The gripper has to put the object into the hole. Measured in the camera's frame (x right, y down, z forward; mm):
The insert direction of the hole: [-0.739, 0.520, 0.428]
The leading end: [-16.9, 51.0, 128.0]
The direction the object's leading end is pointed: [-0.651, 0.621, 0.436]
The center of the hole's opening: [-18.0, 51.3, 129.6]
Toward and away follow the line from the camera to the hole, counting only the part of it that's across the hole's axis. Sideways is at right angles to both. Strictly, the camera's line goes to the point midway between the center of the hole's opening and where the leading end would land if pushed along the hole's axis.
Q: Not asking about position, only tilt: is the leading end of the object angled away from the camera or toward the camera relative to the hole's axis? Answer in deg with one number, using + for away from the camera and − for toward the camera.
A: 3

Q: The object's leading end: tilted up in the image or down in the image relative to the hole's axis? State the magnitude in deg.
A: 7° down

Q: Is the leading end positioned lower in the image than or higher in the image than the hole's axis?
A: lower

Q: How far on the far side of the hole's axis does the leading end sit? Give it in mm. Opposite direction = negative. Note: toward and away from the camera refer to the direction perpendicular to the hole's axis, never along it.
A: -1
